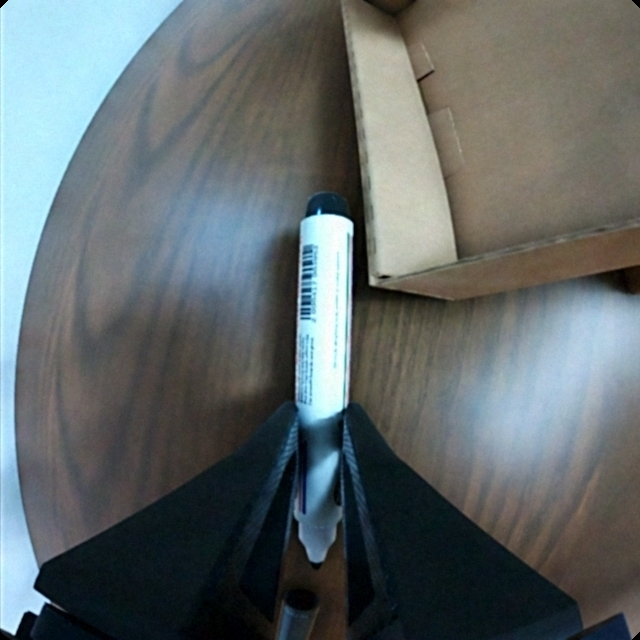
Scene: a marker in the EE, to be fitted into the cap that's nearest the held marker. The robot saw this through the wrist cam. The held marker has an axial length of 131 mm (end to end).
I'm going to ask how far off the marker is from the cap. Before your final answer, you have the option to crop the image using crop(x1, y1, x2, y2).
crop(230, 470, 400, 640)
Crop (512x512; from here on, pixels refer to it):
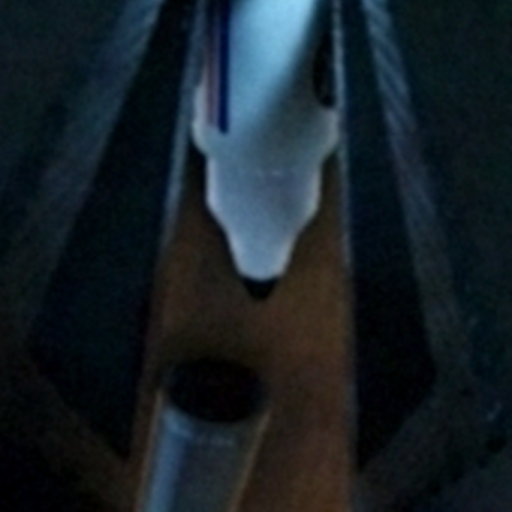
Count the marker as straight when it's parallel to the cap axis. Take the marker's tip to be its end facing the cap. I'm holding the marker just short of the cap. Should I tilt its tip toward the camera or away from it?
Toward the camera.
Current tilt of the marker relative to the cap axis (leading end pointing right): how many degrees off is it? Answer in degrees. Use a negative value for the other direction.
7.8
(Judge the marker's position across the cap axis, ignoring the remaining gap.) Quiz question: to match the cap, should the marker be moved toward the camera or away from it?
Away from it
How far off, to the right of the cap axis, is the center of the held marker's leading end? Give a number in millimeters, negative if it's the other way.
2.5
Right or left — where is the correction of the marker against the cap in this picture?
Left
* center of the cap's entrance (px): (216, 390)
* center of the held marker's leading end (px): (259, 298)
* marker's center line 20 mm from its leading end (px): (263, 184)
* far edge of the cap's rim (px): (224, 361)
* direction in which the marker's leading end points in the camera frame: [-0.03, 1.00, -0.03]
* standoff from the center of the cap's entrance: 21.7 mm
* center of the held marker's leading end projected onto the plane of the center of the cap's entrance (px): (231, 406)
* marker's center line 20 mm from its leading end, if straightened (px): (289, 177)
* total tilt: 10.2°
